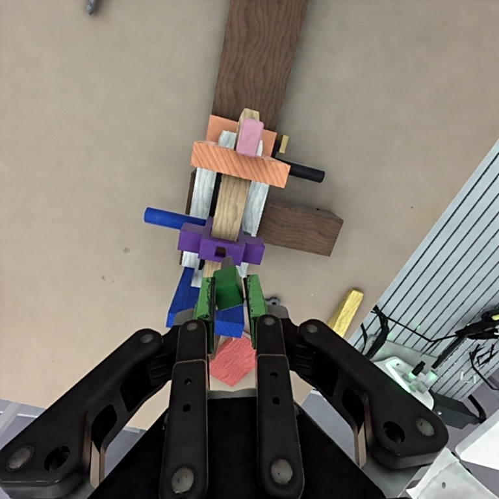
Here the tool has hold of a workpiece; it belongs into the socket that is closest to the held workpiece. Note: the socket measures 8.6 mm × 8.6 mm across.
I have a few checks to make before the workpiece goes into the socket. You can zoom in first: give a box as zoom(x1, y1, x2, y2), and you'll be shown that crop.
zoom(170, 210, 270, 310)
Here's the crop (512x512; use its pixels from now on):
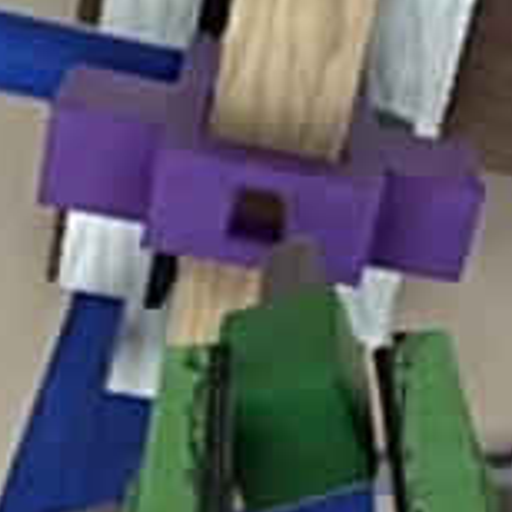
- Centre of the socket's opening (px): [261, 219]
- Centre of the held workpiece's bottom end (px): [296, 254]
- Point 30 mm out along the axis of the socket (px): [253, 306]
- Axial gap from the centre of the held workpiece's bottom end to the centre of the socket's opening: 16.9 mm
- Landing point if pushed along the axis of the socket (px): [297, 209]
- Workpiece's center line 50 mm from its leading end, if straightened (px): [291, 443]
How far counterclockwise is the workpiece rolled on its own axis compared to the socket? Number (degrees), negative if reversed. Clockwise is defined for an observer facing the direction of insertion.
30
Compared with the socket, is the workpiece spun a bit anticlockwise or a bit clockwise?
anticlockwise
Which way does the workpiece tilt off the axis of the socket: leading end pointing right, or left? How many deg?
0 degrees
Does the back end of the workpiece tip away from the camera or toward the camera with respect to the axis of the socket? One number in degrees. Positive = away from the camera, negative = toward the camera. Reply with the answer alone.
0
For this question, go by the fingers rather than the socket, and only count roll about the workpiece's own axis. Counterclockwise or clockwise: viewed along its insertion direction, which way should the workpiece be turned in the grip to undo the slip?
It should be turned clockwise in the grip.
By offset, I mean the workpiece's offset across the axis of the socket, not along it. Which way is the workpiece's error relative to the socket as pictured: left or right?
Right
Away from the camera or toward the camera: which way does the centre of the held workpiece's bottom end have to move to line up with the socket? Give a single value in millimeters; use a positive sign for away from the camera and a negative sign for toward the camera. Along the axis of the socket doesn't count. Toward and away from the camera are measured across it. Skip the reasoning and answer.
2.0
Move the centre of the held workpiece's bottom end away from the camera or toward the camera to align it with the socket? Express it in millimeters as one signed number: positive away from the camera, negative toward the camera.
2.0
